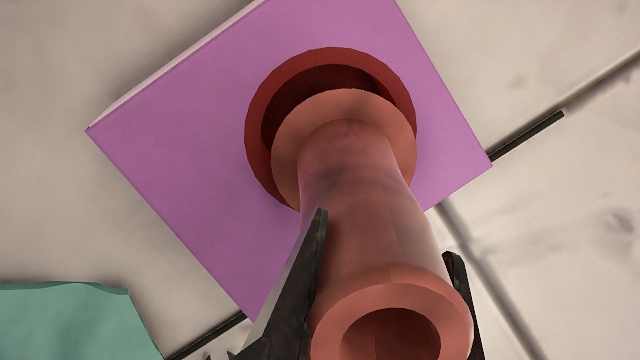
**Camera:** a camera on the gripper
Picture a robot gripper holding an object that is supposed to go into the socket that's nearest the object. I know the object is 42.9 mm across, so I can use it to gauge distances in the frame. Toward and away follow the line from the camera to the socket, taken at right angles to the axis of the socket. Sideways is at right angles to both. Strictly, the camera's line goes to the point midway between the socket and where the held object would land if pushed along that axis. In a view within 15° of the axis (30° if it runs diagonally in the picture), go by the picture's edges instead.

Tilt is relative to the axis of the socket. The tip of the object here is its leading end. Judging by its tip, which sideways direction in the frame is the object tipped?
Right
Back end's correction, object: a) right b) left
a
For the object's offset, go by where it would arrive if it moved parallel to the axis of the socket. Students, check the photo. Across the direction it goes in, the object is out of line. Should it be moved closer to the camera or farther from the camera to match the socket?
Closer
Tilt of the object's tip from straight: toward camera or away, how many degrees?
Toward, 1.9°
